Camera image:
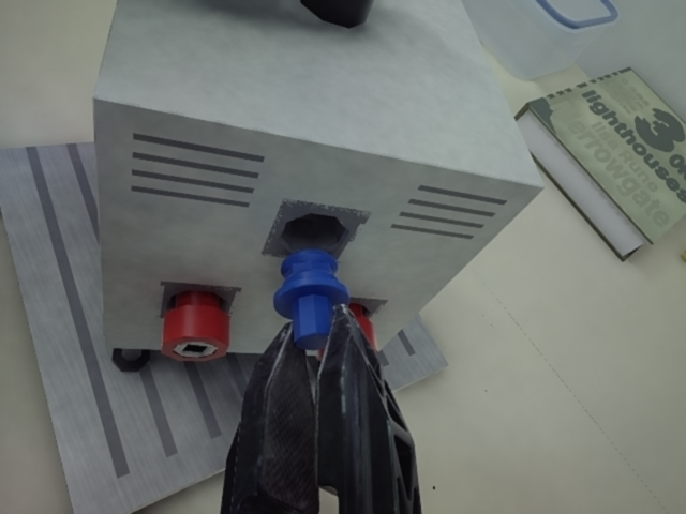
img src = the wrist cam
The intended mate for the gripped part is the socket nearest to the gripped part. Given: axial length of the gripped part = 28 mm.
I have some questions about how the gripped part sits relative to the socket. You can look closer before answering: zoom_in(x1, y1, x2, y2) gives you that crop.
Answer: zoom_in(190, 210, 380, 400)
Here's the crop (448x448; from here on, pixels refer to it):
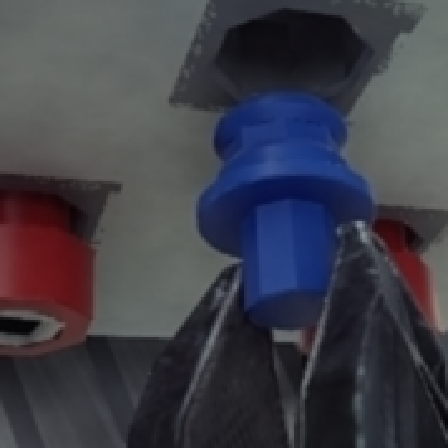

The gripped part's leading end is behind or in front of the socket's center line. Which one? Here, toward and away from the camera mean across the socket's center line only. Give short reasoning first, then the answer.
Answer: Leading end at [279, 122], socket at [289, 58]
Gap along the axis ≈ 3.9 mm
Pushed straight in, it lands at [277, 98]
Its miss has a component of 38.0 px away from the viewer
Scale that way ≈ 4.29 px/mm
Offset = 38.0 / 4.29 = 8.9 mm
=> behind

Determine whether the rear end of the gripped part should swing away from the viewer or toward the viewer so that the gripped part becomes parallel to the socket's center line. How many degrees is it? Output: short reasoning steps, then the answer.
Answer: If it were straight, the gripped part would be seen about 57° from end-on
It's seen about 56° from end-on
Its rear end leans 57 - 56 = 1° toward the viewer, so its leading end points away from the viewer
=> away, 1 degree

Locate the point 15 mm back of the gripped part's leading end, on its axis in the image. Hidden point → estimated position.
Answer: [287, 218]

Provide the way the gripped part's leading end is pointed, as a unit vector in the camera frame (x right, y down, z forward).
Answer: [-0.10, -0.82, 0.56]

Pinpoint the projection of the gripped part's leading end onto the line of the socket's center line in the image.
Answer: [292, 83]

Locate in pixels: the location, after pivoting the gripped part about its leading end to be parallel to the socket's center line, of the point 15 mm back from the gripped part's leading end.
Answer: [288, 219]
